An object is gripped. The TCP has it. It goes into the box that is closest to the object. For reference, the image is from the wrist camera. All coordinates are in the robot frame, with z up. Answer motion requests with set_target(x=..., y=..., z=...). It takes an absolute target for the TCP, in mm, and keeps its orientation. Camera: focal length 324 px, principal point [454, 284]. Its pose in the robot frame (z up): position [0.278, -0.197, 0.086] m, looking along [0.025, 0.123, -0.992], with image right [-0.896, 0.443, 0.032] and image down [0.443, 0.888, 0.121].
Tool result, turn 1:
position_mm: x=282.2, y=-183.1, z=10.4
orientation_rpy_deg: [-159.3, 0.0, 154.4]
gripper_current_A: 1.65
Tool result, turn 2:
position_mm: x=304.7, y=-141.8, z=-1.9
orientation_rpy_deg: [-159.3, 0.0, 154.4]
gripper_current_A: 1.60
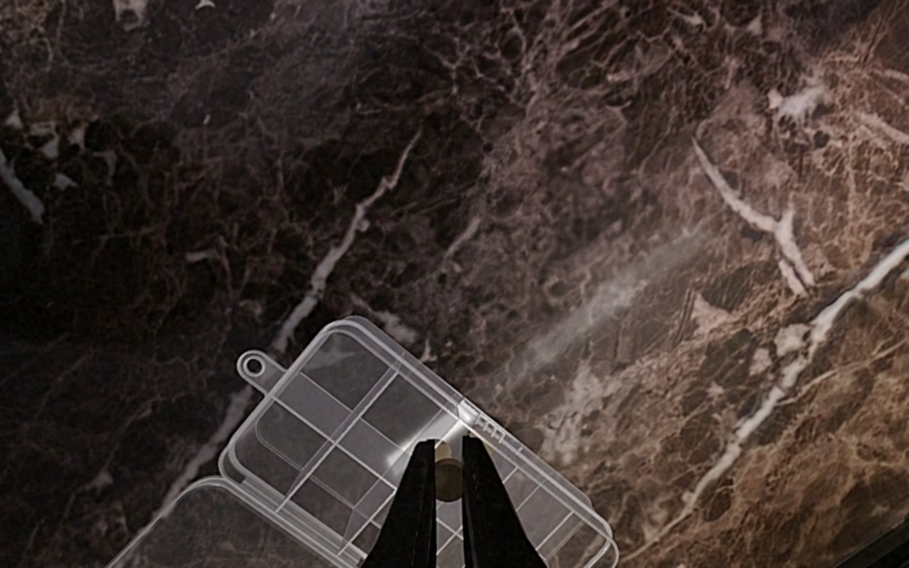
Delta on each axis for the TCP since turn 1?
x=22.5, y=41.3, z=-12.3
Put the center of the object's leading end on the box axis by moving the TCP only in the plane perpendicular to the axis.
set_target(x=304.6, y=-135.0, z=-1.9)
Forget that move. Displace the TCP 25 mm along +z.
set_target(x=304.7, y=-141.8, z=23.1)
